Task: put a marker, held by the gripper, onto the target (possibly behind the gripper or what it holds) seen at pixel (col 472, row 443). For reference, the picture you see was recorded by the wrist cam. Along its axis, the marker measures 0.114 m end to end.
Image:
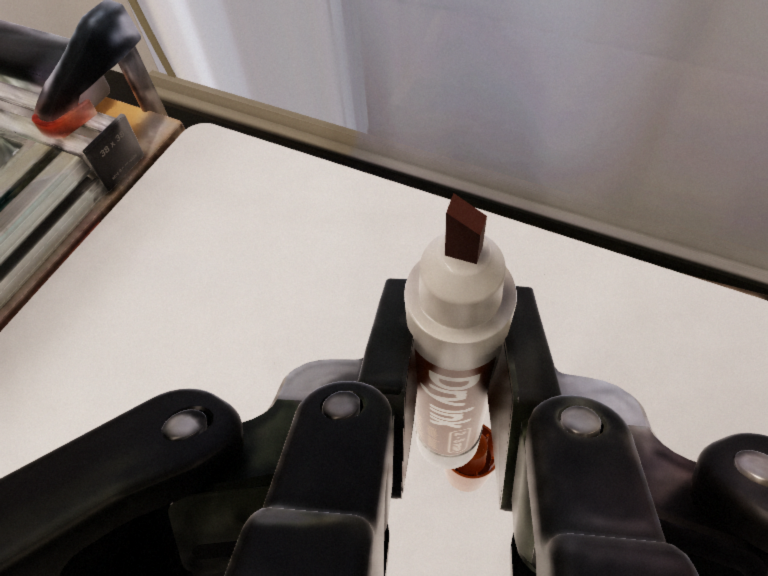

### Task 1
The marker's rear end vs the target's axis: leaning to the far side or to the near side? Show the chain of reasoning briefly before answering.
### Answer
If it were straight, the marker would be seen about 19° from end-on
It's seen about 14° from end-on
Its rear end leans 19 - 14 = 5° to the near side, so its bottom points to the far side
So: near side

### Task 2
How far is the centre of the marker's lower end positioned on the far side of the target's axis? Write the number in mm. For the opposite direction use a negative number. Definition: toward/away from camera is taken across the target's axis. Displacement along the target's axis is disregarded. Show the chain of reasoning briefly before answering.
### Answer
Bottom at (447,437), target at (472,443)
Gap along the axis ≈ 7.8 mm
Pushed straight on, it lands at (446,446)
Its miss has a component of 8.5 px to the near side
Scale that way ≈ 3.24 px/mm
Offset = 8.5 / 3.24 = 2.6 mm
So: -2.6
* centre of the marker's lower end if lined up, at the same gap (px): (474,434)
